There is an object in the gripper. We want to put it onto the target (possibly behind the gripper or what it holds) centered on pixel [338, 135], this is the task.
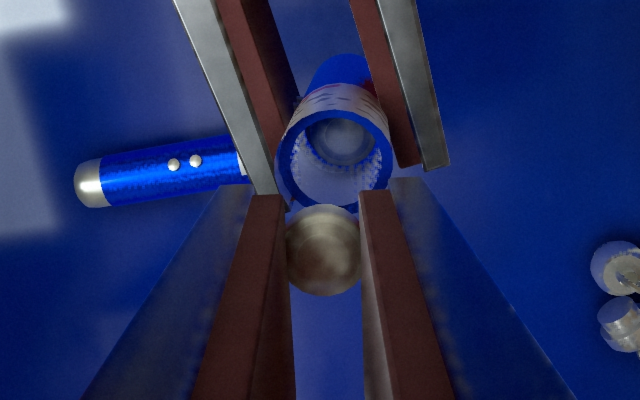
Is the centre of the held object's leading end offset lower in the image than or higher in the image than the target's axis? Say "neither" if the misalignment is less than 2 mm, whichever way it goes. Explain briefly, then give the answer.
Leading end at (323, 244), target at (338, 135)
Gap along the axis ≈ 24.0 mm
Pushed straight on, it lands at (337, 179)
Its miss has a component of 43.7 px toward the bottom of the picture
Scale that way ≈ 7.32 px/mm
Offset = 43.7 / 7.32 = 6.0 mm
Final answer: lower

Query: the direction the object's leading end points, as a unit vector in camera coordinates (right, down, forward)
[0.01, -0.31, 0.95]

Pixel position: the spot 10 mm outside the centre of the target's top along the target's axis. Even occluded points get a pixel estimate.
(333, 154)

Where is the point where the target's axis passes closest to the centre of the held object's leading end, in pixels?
(324, 188)
